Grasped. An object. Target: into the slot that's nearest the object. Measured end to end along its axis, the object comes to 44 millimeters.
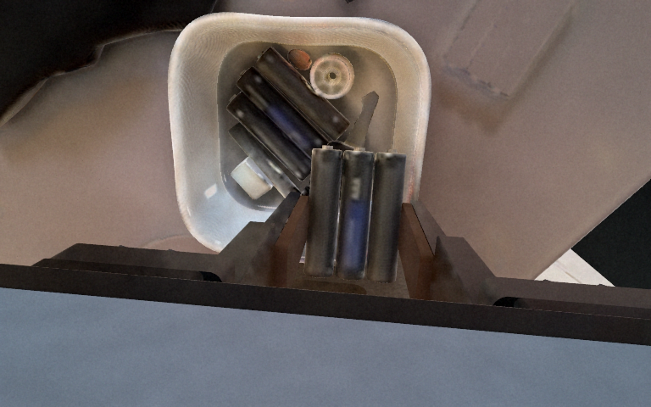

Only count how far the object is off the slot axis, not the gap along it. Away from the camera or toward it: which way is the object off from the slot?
toward

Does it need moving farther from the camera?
Yes.

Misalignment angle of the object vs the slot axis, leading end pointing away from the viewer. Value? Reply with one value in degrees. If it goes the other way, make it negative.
-14

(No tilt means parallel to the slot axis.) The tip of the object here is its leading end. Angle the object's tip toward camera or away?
away
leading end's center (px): (349, 277)
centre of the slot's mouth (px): (322, 289)
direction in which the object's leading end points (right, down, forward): [-0.07, 0.99, 0.13]
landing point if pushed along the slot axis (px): (347, 305)
